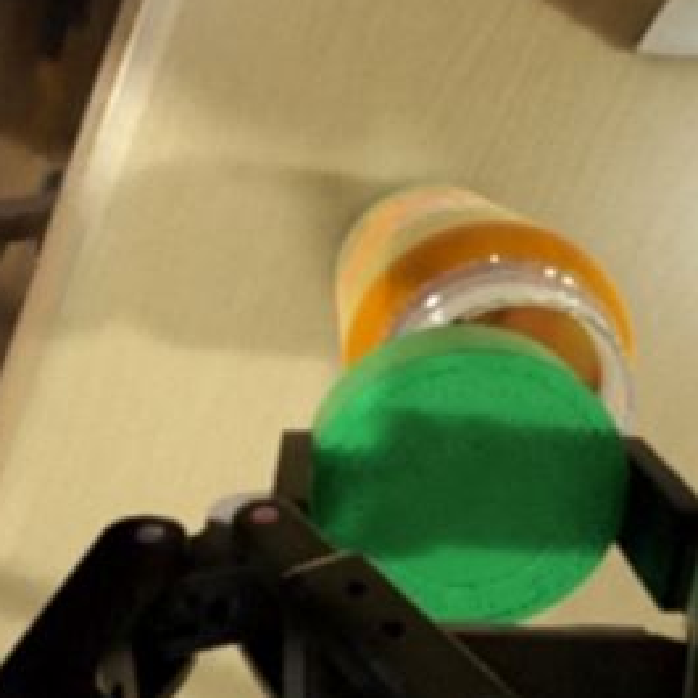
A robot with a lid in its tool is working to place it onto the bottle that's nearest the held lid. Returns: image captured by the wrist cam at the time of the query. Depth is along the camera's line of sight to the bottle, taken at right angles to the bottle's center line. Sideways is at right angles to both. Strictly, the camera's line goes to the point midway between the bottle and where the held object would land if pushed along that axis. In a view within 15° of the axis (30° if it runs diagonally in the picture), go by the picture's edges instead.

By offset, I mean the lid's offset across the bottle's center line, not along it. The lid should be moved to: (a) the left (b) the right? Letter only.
b
